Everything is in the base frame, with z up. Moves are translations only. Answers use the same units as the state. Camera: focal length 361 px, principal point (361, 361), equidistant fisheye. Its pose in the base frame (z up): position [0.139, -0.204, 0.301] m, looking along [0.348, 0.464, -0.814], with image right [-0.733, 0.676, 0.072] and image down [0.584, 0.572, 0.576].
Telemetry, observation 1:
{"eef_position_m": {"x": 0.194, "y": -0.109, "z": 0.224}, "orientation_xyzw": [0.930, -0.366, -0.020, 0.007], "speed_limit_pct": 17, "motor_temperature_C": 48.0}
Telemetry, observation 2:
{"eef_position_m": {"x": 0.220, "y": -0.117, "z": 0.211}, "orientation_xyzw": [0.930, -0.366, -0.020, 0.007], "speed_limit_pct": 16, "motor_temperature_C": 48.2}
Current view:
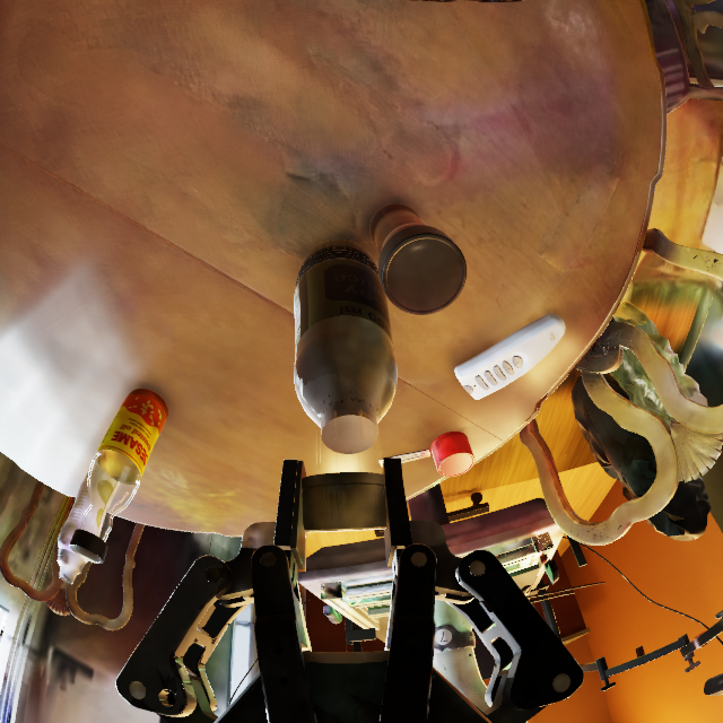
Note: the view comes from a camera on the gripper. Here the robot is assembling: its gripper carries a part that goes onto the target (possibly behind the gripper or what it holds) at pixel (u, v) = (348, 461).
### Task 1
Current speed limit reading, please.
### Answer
16%

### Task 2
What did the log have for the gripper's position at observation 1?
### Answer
{"x": 0.194, "y": -0.109, "z": 0.224}

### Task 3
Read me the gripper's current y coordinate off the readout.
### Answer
-0.117 m

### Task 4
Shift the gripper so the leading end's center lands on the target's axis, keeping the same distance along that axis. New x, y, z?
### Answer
{"x": 0.218, "y": -0.115, "z": 0.211}
